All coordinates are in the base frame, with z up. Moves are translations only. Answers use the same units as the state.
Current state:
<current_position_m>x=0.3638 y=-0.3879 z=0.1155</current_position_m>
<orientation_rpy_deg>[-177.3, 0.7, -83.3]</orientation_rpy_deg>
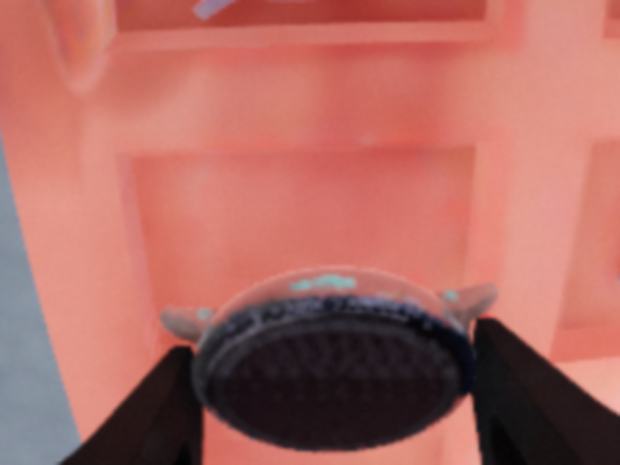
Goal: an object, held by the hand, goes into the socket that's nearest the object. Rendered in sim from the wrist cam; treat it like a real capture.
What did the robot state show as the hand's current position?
x=0.3638 y=-0.3879 z=0.1155

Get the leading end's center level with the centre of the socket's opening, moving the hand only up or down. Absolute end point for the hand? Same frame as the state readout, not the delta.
x=0.3638 y=-0.3879 z=0.0888
